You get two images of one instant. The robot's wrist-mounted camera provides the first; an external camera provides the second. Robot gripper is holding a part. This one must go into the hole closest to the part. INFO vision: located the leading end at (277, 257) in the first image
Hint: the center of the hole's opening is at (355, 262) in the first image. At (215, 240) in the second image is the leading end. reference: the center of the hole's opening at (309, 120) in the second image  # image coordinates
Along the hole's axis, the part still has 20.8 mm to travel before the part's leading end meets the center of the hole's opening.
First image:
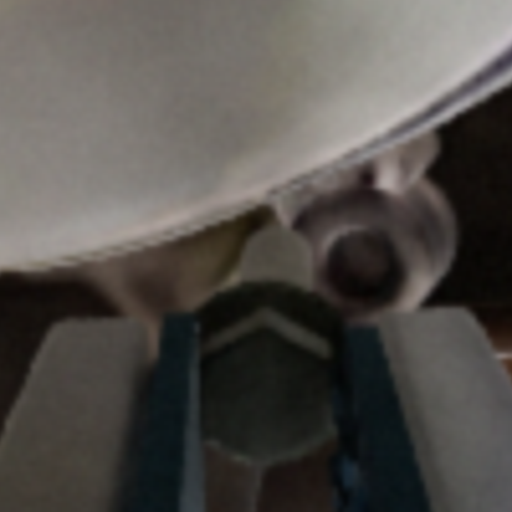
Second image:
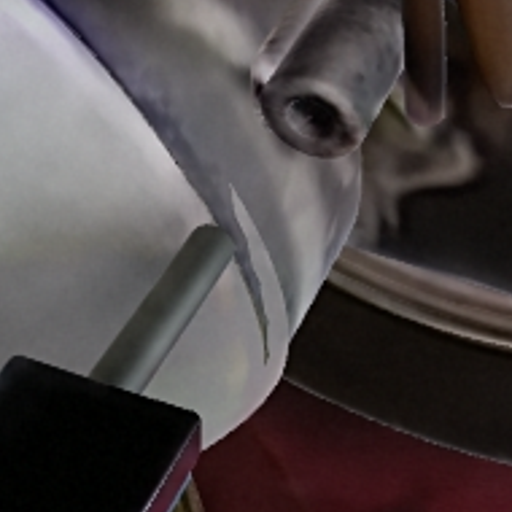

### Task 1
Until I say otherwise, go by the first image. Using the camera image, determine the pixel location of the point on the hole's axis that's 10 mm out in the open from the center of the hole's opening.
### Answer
(338, 277)

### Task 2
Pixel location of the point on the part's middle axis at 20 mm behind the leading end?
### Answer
(272, 316)

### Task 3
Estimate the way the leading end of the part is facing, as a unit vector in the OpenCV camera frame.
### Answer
[0.07, -0.43, 0.90]

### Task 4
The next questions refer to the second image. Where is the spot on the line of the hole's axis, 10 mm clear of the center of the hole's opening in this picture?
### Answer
(276, 171)

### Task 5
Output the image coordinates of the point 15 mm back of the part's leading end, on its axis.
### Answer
(161, 318)

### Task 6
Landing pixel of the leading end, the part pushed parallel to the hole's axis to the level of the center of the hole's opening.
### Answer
(287, 131)

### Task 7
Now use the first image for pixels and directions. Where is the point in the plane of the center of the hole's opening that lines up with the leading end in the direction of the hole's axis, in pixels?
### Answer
(320, 229)

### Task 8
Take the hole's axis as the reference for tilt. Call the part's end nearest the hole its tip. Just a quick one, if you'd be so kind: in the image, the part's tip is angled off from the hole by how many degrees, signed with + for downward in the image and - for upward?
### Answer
-4.1°

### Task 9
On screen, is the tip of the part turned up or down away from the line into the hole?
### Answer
up

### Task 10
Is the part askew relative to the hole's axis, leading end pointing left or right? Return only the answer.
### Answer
left

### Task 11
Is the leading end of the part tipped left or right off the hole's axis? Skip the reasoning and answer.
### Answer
left

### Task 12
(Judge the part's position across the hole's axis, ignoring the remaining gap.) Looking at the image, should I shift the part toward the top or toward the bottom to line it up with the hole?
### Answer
Shift it toward the bottom of the image.

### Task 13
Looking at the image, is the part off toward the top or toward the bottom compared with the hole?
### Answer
It's off toward the top of the image.

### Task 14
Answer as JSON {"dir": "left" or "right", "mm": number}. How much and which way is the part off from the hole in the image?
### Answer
{"dir": "left", "mm": 3.5}

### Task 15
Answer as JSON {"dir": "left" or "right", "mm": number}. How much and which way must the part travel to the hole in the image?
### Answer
{"dir": "right", "mm": 3.5}

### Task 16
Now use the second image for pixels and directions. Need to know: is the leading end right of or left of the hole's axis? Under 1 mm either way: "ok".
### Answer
left
